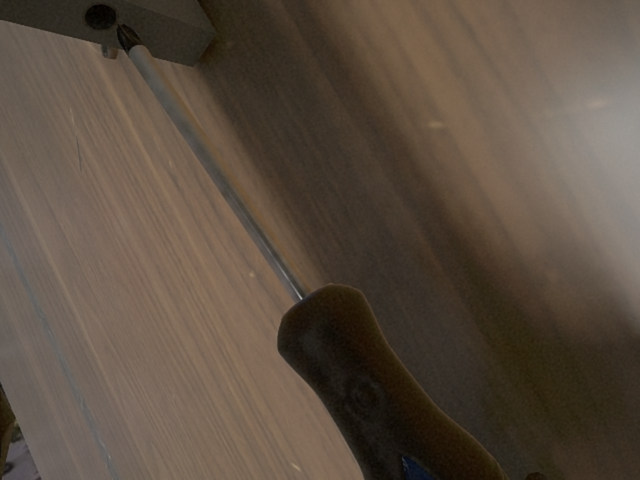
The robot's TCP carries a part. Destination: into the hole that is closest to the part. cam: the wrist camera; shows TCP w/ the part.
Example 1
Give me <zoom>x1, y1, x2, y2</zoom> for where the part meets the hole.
<zoom>50, 0, 180, 130</zoom>
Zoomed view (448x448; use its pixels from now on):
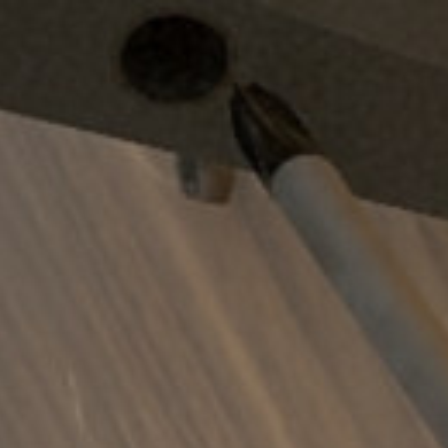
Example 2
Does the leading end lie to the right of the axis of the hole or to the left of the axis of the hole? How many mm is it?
4 mm right
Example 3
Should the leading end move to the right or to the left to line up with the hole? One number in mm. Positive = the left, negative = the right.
4
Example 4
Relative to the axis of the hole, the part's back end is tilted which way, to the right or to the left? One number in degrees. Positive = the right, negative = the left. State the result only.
4.0
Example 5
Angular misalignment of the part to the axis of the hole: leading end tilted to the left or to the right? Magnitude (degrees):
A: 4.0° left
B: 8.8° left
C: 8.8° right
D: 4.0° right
A
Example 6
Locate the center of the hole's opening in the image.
[175, 60]
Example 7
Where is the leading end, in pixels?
[242, 92]
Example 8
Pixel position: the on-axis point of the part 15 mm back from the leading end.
[326, 216]
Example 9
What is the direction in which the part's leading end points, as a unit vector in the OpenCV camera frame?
[-0.57, -0.81, 0.14]
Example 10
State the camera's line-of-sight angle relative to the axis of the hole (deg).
44.7
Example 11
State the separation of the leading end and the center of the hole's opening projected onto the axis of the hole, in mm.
6
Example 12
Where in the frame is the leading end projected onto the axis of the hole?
[202, 109]
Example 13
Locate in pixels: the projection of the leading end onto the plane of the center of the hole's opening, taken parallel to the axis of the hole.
[214, 43]
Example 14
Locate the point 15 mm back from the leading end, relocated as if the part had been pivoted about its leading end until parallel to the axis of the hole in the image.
[316, 222]
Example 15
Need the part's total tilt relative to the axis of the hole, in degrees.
4.1
